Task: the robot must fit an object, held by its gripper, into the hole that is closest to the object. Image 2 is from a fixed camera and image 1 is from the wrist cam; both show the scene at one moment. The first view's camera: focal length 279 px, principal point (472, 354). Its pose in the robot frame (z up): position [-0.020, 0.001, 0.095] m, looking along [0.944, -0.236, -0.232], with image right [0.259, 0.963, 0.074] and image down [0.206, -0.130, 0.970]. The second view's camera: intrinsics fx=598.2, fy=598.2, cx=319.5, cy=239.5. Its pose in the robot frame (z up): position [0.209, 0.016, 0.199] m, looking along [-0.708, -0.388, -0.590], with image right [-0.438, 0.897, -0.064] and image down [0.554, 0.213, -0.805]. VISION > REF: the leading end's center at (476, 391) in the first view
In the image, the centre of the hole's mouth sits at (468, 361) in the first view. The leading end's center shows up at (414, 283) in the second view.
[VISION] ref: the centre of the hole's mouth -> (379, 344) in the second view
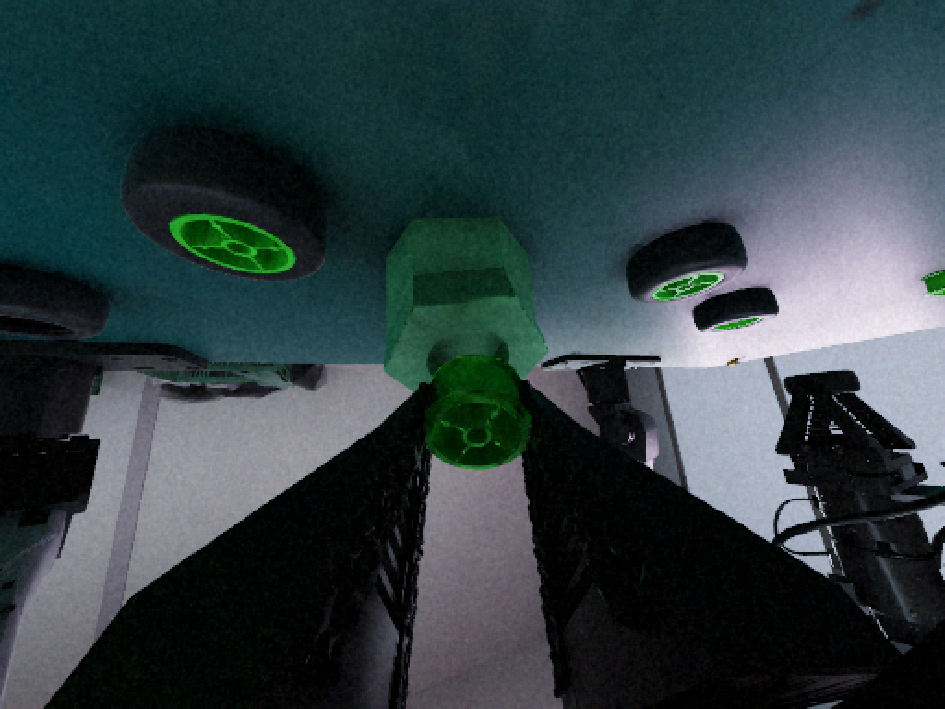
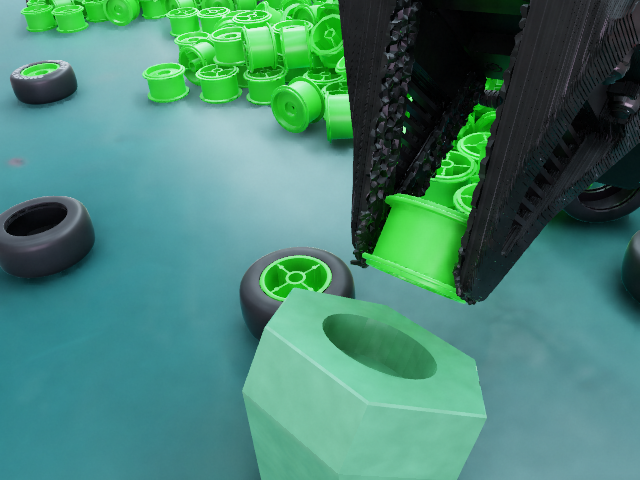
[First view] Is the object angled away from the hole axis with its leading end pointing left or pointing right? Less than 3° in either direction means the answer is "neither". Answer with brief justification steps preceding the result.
Leading end at (476, 391)
20 mm back along its center line: (477, 432)
If it were straight, that would be at (485, 442)
The difference has a component of 6.9 px left
At about 3.19 px/mm, that's 6.9 / 3.19 = 2.2 mm
Its tail end leans asin(2.2 / 20) = 6° that way, so its leading end points right
=> Right

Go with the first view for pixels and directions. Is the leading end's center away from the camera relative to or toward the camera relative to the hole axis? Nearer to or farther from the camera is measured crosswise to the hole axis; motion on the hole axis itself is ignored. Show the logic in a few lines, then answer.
The first view: leading end at (476, 391), hole at (468, 361)
The second view: leading end at (414, 283), hole at (379, 344)
Let g be the gap along the axis, d the offset away from the first view's camera, and s the offset to the right in the first view
s ≈ 0.8 mm
In the first view it looks 11.4 mm out along the axis: 0.74 g + 0.67 d = 11.4
In the second view it looks 20.1 mm out along the axis: 0.93 g - 0.35 d - 0.13 s = 20.1
Solving: g = 19.9 mm, d = -4.9 mm
=> Toward

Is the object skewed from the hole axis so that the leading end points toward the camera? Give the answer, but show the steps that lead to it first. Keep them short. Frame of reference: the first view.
If it were straight, the object would be seen about 54° from end-on
It's seen about 38° from end-on
Its tail end leans 54 - 38 = 16° toward the camera, so its leading end points away from the camera
=> No
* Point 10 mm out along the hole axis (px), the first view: (471, 379)
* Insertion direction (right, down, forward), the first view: [-0.14, -0.71, 0.69]
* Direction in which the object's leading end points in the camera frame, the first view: [0.00, -0.51, 0.86]
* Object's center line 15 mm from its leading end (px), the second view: (433, 236)
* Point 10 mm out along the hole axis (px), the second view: (392, 314)
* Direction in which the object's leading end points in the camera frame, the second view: [-0.38, 0.92, -0.04]
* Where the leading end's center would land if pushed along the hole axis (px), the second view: (389, 342)
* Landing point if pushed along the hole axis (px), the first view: (469, 353)
